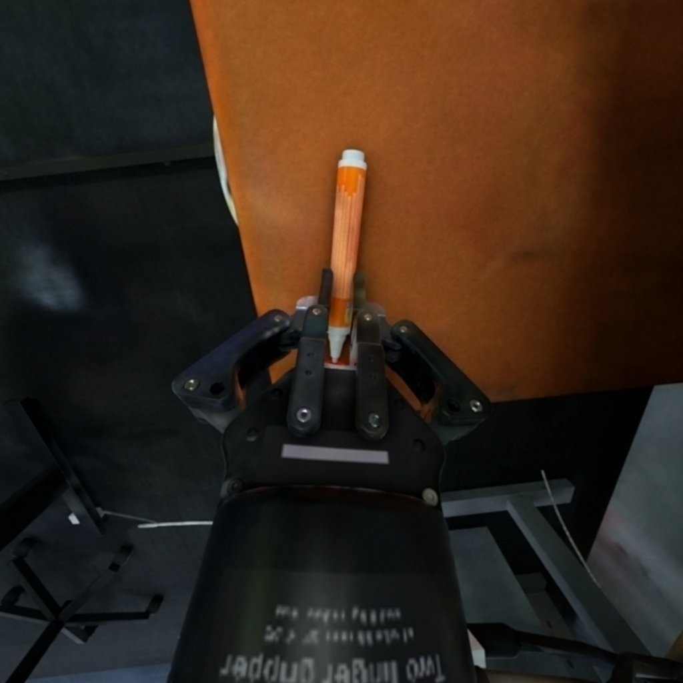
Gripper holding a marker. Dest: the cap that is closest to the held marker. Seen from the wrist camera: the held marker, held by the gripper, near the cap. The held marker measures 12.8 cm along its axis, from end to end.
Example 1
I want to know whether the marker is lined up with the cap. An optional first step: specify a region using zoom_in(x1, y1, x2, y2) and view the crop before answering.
zoom_in(270, 300, 370, 400)
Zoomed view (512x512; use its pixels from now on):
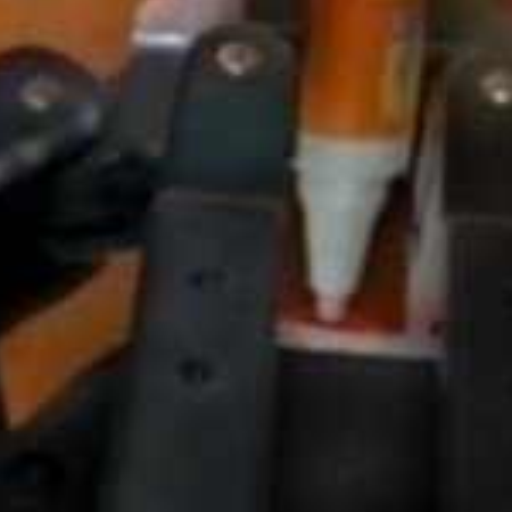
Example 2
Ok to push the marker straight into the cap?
Yes. It's lined up and straight, so guide it straight in.
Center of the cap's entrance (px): [329, 330]
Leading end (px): [330, 319]
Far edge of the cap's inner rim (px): [331, 311]
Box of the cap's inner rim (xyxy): [284, 311, 374, 350]
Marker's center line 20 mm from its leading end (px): [342, 187]
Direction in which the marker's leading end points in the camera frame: [-0.09, 0.93, 0.35]
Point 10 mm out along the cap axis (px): [336, 265]
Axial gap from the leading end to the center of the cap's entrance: 1.1 mm
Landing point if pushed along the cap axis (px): [329, 325]
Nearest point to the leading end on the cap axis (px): [330, 323]
